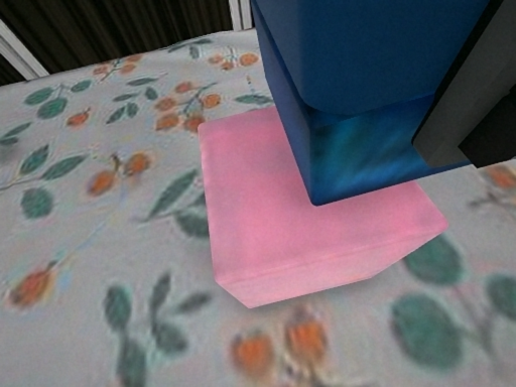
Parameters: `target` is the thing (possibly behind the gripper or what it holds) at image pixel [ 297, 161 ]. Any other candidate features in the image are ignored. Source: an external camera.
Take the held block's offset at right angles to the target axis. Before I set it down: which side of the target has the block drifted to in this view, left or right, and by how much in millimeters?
Right, 20.2 millimeters

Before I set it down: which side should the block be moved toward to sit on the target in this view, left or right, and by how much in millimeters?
Left, 20.2 millimeters

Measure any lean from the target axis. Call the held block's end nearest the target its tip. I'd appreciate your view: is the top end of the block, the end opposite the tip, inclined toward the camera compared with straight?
Yes

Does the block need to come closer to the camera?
Yes.

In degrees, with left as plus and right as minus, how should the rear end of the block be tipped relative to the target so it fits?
-5°

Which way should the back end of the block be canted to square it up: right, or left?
It should be canted right.

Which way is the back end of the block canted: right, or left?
It's canted left.
